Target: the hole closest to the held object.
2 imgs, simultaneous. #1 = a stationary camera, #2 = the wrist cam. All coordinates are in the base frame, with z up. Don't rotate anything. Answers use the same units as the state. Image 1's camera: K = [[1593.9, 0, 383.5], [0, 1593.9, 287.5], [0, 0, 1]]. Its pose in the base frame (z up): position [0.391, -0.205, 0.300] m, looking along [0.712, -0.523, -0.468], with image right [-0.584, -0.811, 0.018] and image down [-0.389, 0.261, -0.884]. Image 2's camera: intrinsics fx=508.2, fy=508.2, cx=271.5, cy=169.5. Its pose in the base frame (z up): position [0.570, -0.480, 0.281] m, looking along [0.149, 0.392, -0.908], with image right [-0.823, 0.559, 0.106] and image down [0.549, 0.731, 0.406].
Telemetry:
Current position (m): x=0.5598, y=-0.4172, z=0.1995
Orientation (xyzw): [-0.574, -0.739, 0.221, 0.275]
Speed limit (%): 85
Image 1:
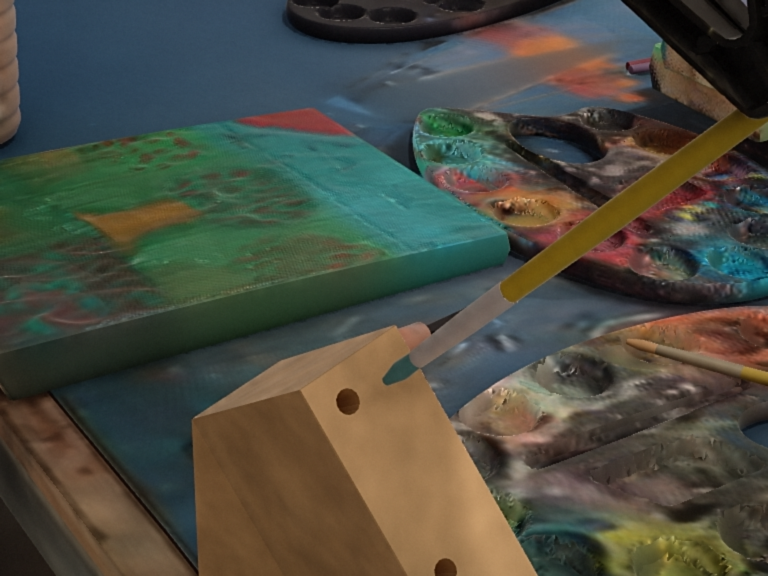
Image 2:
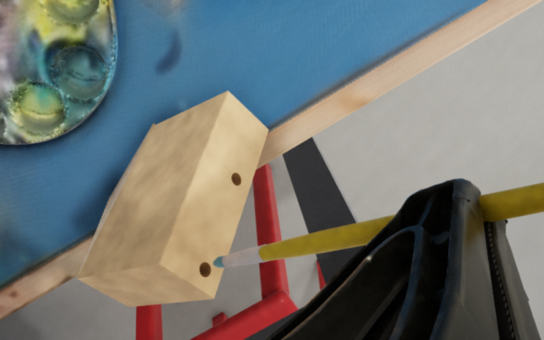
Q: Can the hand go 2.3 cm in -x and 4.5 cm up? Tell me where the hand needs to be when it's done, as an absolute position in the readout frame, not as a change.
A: x=0.5368, y=-0.4172, z=0.2445

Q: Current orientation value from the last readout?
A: [-0.574, -0.739, 0.221, 0.275]
